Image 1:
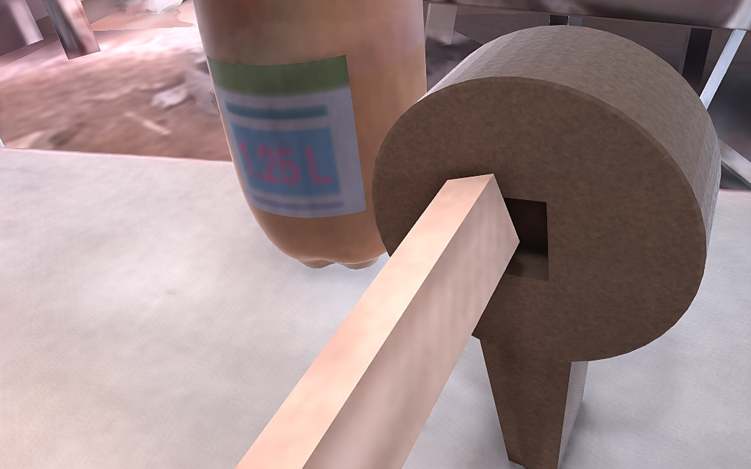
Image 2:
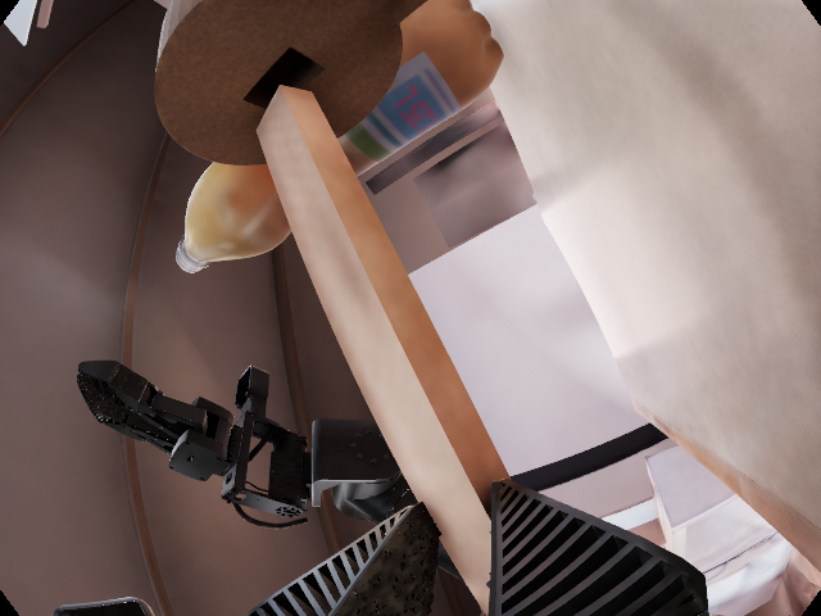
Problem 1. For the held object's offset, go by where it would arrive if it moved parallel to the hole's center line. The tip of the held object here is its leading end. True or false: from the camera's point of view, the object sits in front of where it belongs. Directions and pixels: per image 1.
True
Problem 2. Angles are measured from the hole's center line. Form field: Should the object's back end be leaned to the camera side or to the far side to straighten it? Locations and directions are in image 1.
The back end should be leaned 3° to the camera side.
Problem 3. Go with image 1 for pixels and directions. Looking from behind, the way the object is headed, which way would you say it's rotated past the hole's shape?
Counterclockwise.
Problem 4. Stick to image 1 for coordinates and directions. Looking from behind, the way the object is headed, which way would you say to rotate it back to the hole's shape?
Clockwise.
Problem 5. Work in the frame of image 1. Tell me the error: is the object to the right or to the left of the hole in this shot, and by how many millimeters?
To the left, 9.7 millimeters
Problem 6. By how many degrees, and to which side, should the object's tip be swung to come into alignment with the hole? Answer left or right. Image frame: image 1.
2 degrees, right
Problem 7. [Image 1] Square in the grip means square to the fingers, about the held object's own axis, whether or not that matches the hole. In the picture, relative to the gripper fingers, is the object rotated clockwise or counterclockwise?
It's rotated counterclockwise.
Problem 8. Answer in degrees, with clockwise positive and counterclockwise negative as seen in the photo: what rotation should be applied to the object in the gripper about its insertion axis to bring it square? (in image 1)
+20°
